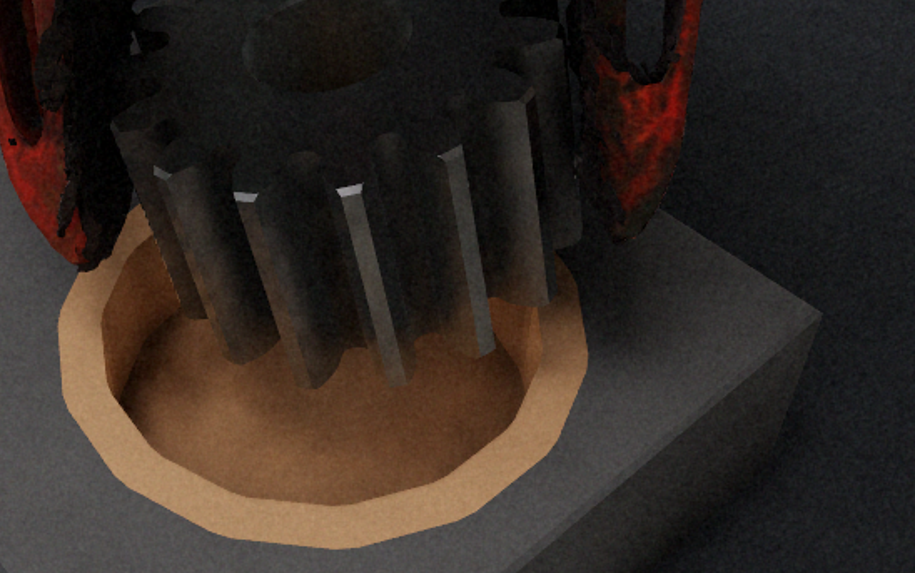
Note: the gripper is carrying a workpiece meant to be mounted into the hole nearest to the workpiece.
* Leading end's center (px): (372, 231)
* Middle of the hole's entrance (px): (319, 318)
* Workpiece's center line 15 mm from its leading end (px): (346, 121)
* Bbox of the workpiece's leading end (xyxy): [176, 100, 582, 391]
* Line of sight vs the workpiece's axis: 46.3°
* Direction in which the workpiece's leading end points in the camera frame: [0.22, 0.71, 0.67]
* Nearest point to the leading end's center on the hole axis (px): (317, 253)
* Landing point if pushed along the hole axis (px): (371, 297)
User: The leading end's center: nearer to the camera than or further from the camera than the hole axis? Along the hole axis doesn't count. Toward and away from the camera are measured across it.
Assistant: Further
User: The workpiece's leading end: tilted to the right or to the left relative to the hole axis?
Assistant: Right
